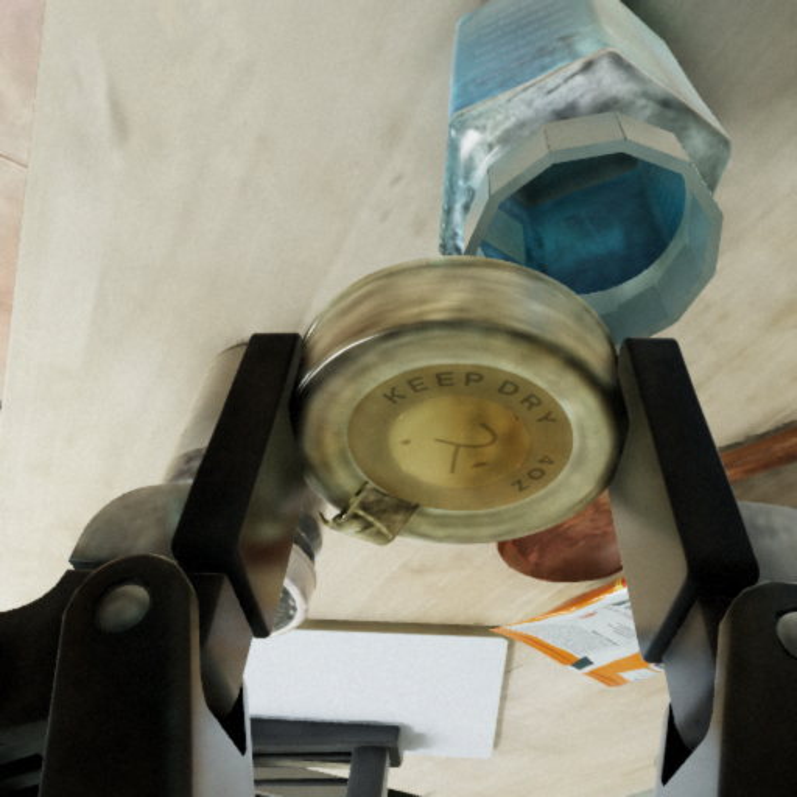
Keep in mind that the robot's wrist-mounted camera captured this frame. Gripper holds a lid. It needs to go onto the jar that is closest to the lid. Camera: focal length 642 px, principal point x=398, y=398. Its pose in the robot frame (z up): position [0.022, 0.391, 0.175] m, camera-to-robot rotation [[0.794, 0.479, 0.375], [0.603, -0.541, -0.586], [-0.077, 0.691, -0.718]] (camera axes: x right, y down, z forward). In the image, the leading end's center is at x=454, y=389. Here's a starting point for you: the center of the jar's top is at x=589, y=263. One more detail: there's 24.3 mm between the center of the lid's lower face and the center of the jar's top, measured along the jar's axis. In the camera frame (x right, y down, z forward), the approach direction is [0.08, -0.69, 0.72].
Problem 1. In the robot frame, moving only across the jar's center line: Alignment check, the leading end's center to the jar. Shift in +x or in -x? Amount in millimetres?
+x, 12.5 mm
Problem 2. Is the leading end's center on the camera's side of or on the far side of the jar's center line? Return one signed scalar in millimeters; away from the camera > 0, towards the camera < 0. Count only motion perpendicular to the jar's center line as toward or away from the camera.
3.4
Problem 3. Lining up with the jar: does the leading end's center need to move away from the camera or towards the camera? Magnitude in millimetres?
towards, 3.4 mm
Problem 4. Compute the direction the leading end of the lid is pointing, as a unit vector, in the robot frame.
[-0.02, 0.01, -1.00]
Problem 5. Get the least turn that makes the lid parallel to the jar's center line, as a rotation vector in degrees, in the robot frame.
[-1, -1, 0]
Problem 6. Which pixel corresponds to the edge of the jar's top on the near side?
x=586, y=141
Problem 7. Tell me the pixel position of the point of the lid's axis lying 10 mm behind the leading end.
x=453, y=438
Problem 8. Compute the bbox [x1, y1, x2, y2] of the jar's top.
[466, 141, 722, 357]
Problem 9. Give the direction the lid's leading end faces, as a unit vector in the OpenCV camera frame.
[0.07, -0.70, 0.71]
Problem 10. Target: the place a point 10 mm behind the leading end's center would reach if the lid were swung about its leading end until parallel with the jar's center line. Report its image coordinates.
x=453, y=437
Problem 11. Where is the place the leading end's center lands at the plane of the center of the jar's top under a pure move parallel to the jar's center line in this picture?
x=456, y=298
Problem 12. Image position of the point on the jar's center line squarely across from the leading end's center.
x=612, y=355
